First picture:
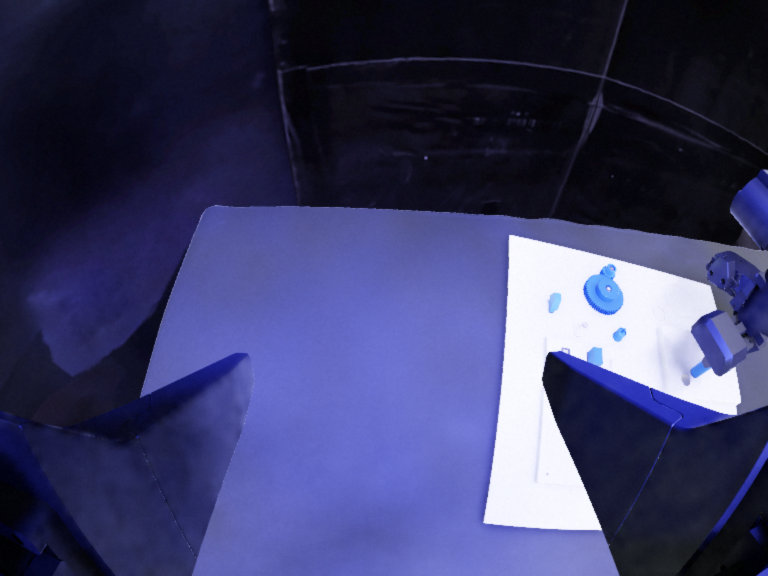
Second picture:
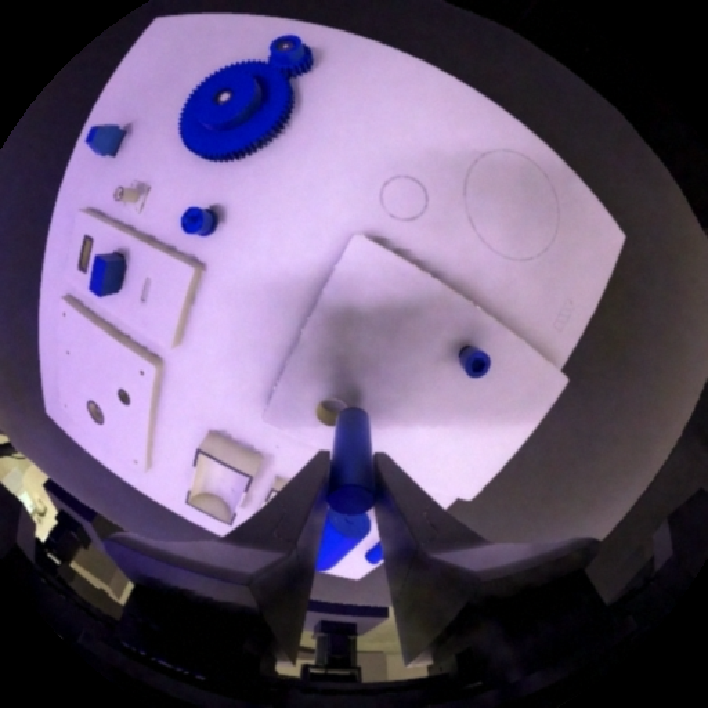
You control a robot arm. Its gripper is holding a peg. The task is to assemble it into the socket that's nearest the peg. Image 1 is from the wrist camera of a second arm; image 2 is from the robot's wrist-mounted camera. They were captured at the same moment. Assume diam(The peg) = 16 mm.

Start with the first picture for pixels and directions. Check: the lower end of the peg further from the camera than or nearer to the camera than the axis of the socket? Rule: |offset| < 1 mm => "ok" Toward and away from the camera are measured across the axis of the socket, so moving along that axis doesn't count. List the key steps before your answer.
The first picture: leading end at [694, 372], socket at [685, 380]
The second picture: leading end at [353, 420], socket at [332, 412]
Let g be the gap along the axis, d the offset away from the first picture's camera, and s the offset downward in the first picture
s ≈ -1.8 mm
In the first picture it looks 14.8 mm out along the axis: 0.74 g + 0.67 d = 14.8
In the second picture it looks 10.1 mm across the axis (right is positive): 0.99 d + 0.15 s = 10.1
Solving: g = 10.5 mm, d = 10.5 mm
Final answer: further

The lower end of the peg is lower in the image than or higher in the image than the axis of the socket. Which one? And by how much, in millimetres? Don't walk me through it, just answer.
1.8 mm higher
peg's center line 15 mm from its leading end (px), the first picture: [701, 368]
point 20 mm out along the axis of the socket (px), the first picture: [695, 374]
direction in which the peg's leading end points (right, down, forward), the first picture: [-0.01, 0.56, 0.83]
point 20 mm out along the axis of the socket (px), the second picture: [329, 435]
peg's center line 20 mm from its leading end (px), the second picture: [352, 447]
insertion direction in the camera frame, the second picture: [0.00, -0.33, 0.94]
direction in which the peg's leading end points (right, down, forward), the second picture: [0.01, -0.33, 0.94]
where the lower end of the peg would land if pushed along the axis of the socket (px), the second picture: [353, 409]
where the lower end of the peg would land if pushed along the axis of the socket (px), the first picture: [689, 376]
